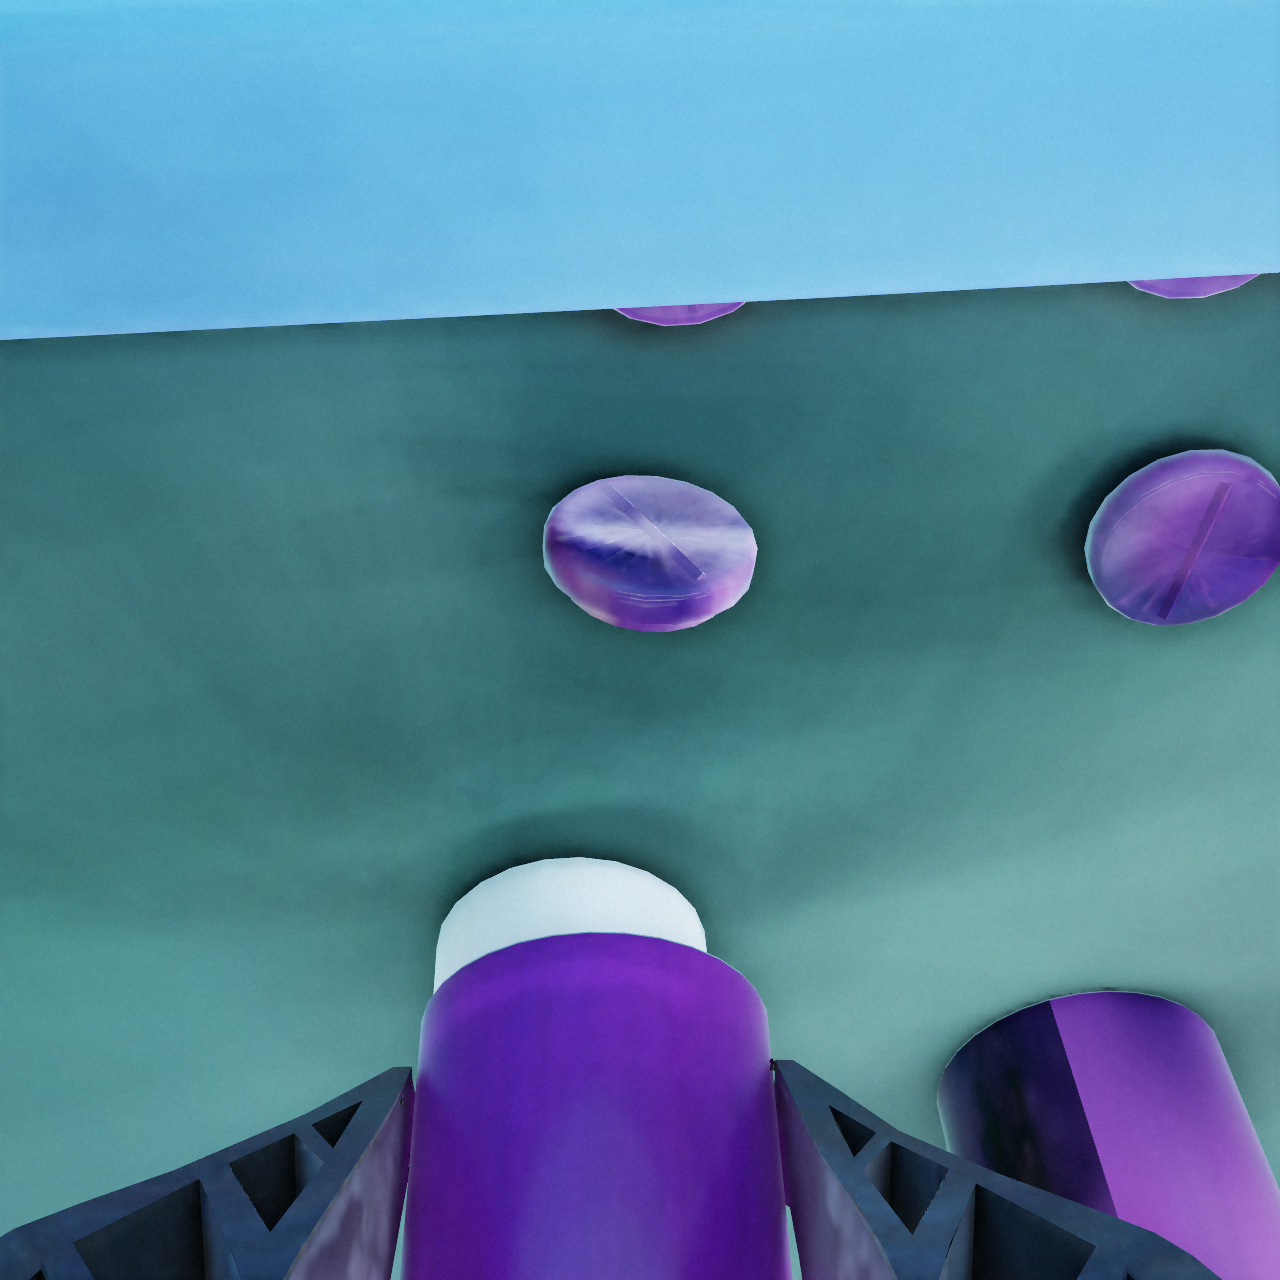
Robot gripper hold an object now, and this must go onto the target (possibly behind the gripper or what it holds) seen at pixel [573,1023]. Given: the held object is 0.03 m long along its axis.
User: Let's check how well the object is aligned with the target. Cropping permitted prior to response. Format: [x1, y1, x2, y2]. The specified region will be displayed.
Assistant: [380, 700, 950, 1270]
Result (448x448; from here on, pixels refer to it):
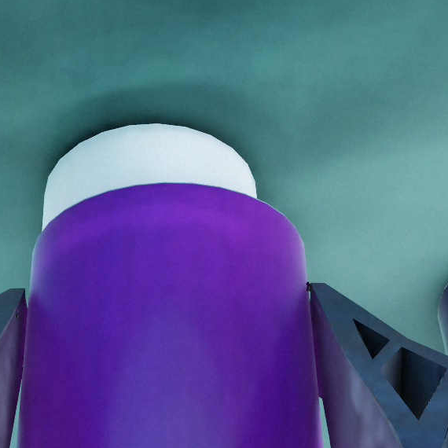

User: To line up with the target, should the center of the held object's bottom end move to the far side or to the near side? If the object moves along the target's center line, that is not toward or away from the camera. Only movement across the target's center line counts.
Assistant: Far side

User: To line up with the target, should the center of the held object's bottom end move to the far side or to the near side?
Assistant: Far side

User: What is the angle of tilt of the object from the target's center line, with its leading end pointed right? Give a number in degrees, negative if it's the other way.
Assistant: 1.3

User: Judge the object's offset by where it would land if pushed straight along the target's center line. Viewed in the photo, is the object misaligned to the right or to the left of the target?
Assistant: Right

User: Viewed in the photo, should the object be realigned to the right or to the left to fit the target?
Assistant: Left

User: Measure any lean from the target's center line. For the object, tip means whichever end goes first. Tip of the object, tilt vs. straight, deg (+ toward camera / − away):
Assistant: 6.0°

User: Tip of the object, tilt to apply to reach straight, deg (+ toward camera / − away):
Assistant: -6.0°

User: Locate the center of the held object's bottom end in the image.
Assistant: x=169, y=258

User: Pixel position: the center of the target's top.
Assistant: x=152, y=254

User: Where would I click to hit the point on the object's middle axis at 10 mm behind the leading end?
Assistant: x=169, y=351

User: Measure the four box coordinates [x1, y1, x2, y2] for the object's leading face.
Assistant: [33, 180, 303, 324]

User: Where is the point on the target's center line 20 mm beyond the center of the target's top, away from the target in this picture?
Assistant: x=155, y=435

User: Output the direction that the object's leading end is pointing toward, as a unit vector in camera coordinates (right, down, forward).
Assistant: [-0.03, -0.71, 0.71]

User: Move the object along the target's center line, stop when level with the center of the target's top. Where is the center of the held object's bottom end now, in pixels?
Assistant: x=168, y=236

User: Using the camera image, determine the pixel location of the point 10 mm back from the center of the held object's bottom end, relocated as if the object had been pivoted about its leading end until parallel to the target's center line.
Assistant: x=172, y=345
